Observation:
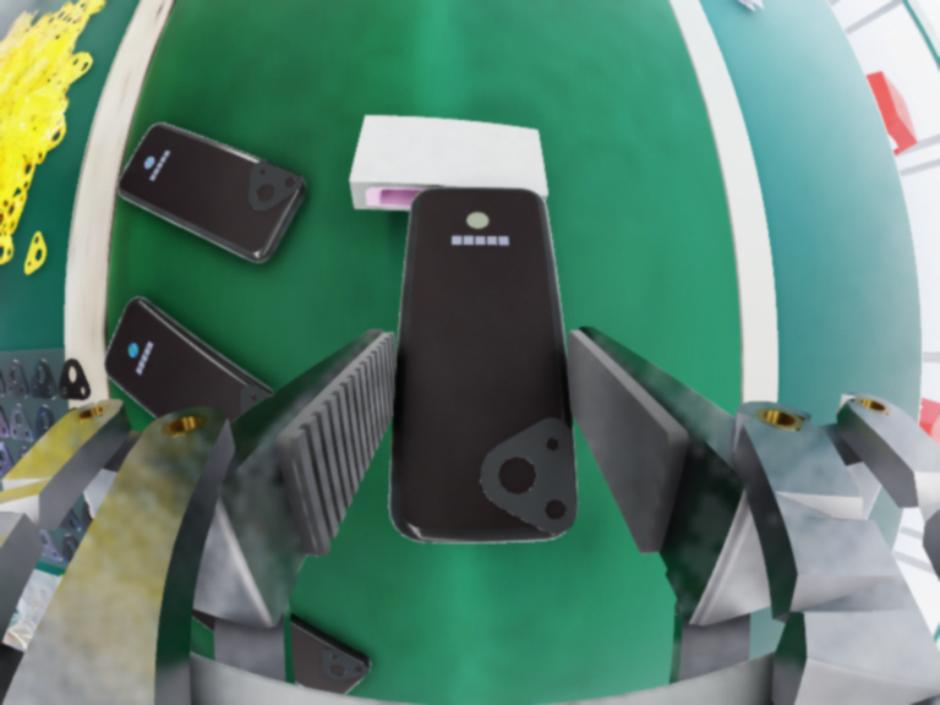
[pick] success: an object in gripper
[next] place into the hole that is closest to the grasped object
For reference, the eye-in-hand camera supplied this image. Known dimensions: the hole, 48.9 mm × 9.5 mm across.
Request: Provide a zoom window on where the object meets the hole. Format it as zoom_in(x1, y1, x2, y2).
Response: zoom_in(110, 60, 670, 620)
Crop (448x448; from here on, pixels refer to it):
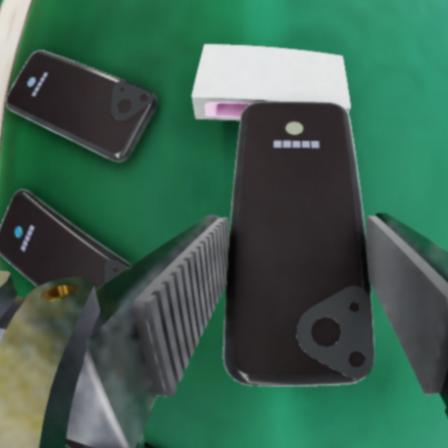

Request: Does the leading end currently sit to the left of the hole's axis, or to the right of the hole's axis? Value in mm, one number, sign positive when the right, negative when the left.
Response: 13

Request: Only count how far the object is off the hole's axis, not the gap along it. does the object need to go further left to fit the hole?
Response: yes

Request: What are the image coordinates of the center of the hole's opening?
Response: [266, 111]

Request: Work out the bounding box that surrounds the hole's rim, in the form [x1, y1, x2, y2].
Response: [214, 102, 319, 122]

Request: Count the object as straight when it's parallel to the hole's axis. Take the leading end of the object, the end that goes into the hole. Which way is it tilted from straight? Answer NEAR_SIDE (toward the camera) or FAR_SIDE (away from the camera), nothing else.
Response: FAR_SIDE

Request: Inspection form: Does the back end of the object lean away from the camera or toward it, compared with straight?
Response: The back end leans 5° toward the camera.

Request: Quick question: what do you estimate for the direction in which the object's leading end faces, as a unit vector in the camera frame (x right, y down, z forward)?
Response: [-0.01, -0.92, 0.40]

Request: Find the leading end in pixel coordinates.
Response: [294, 105]

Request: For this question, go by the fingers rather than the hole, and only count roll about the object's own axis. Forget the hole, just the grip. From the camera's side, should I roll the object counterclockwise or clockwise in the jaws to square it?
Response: counterclockwise

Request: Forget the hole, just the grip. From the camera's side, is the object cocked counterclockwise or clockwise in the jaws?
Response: clockwise

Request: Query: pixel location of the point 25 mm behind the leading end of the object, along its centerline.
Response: [295, 147]

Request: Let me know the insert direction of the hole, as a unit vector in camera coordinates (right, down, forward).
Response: [0.00, -0.95, 0.32]

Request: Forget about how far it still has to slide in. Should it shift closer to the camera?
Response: No

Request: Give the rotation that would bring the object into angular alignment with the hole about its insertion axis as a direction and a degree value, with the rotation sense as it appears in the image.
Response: clockwise 7 deg

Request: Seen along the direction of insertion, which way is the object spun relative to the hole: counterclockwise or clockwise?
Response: It's spun counterclockwise.

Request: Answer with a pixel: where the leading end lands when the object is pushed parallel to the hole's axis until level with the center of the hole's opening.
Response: [294, 101]

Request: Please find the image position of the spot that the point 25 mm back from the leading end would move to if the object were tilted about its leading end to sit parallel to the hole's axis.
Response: [295, 150]

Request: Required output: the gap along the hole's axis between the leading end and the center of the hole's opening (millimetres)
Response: 2 mm

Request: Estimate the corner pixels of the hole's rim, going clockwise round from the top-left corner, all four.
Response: [214, 102], [319, 109], [315, 122], [215, 115]

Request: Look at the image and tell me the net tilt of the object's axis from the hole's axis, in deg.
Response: 5 degrees
